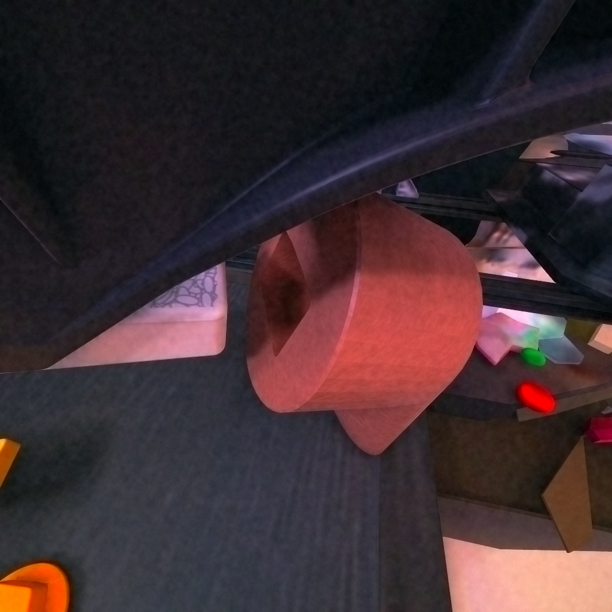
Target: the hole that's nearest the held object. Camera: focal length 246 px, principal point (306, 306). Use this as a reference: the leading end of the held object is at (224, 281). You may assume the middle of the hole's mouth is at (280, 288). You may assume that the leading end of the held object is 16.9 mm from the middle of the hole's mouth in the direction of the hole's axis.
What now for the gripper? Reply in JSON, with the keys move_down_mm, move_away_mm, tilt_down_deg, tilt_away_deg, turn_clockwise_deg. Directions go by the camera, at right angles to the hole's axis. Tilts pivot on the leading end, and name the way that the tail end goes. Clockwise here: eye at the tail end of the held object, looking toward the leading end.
{"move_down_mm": -1.5, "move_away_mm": -0.8, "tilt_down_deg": -12, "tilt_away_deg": -7, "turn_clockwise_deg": -12}
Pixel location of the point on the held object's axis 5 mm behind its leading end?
(205, 281)
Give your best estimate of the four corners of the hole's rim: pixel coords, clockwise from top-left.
(285, 225), (314, 301), (274, 359), (260, 280)
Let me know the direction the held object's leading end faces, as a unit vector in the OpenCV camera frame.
[0.94, -0.03, 0.35]
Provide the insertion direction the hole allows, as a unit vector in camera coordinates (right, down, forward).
[0.86, 0.16, 0.48]
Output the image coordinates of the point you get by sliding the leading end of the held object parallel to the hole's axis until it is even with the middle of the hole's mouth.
(278, 292)
